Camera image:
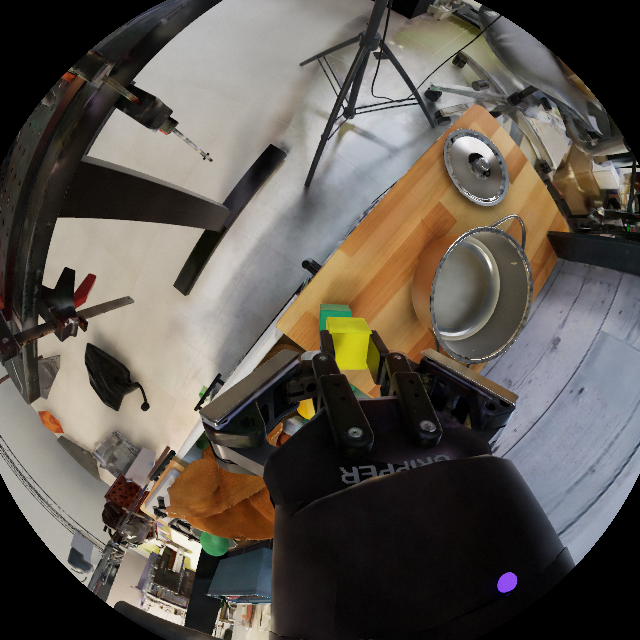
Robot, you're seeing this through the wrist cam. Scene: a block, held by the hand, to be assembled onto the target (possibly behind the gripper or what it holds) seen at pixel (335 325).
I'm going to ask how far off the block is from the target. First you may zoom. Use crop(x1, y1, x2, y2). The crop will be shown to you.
crop(290, 280, 390, 380)
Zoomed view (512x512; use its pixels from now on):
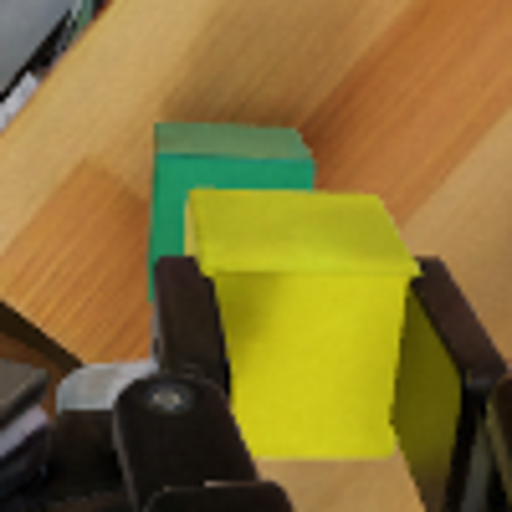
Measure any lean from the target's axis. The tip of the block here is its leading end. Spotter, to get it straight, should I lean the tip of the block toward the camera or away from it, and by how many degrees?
Away from the camera, 6°
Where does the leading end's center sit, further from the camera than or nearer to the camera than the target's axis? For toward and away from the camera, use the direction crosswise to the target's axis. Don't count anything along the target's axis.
Nearer
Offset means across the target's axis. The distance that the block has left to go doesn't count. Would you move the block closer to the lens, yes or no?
No
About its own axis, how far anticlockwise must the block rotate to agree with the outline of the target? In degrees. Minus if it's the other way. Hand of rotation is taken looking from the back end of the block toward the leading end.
0
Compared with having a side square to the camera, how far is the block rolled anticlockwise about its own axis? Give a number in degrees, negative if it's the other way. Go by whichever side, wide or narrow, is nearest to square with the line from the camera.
-20
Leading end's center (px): [276, 277]
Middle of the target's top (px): [231, 235]
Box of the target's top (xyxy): [147, 153, 316, 312]
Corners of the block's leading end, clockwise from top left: [187, 185], [379, 192], [357, 362], [176, 359]
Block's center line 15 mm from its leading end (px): [289, 321]
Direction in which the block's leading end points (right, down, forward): [-0.04, -0.36, 0.93]
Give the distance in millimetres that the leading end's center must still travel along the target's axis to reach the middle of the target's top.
Hard to tell at this size: roughly 31 to 55 mm. A closer look would help.
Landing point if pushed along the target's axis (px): [255, 212]
